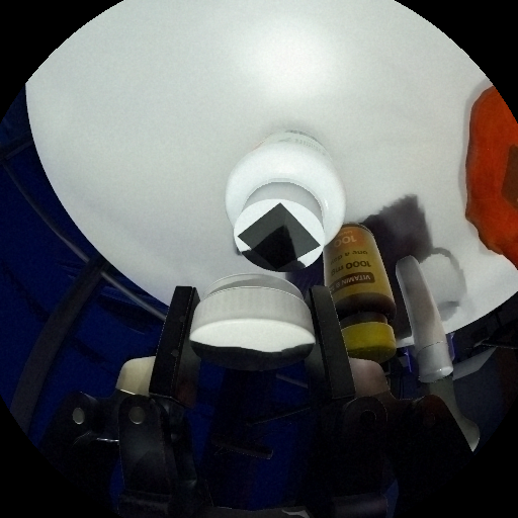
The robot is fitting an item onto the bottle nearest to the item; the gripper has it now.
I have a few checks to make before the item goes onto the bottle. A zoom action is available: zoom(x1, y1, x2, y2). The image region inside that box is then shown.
zoom(80, 100, 360, 380)
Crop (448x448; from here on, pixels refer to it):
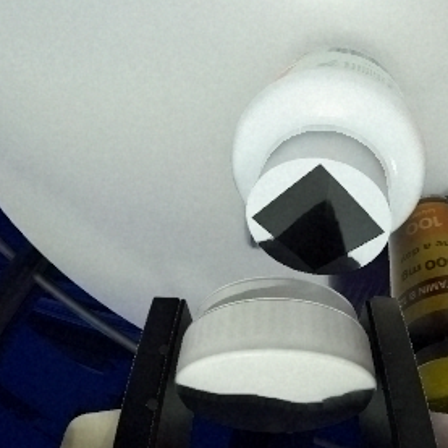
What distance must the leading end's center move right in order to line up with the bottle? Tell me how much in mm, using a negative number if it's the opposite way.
3.5
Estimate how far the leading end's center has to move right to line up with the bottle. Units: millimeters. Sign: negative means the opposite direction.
3.5
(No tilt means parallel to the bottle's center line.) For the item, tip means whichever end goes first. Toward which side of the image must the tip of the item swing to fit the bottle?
Right
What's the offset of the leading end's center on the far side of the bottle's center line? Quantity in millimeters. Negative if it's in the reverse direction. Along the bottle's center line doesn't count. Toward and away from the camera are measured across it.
18.1
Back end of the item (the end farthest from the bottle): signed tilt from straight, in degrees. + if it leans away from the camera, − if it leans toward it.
-4°
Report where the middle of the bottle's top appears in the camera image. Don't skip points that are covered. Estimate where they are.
[317, 224]
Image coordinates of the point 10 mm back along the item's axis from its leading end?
[275, 373]
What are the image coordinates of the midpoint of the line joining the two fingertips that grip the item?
[276, 323]
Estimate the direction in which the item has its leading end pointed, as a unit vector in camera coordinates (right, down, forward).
[-0.01, -0.66, 0.75]
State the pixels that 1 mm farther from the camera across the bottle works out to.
3.6
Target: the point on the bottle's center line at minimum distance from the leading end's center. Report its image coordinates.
[305, 286]
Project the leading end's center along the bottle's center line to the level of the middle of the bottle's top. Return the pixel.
[290, 275]
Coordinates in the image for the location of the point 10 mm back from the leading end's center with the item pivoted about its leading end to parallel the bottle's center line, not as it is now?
[266, 373]
